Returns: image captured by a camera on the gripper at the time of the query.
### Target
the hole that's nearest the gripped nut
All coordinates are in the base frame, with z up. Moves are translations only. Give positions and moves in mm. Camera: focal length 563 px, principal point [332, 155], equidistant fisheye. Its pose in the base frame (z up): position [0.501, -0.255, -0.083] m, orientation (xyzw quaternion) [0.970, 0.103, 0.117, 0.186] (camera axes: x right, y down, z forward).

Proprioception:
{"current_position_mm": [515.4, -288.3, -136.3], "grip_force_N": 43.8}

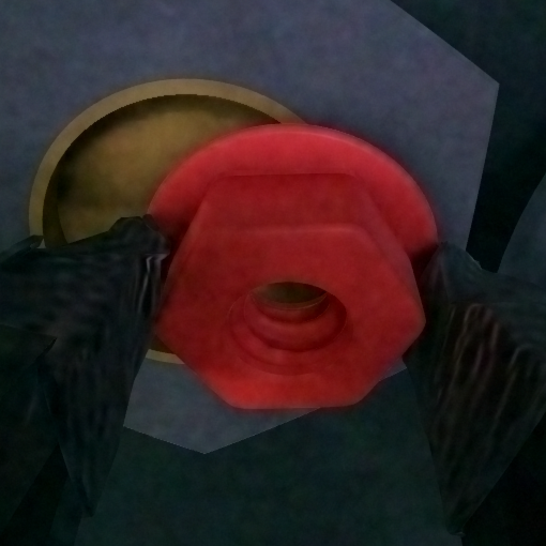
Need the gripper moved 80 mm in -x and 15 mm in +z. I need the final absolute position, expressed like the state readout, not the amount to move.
[435.4, -288.3, -121.3]
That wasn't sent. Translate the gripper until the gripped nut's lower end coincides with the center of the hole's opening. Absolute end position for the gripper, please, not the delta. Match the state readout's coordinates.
[504.0, -291.2, -141.8]
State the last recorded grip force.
43.8 N
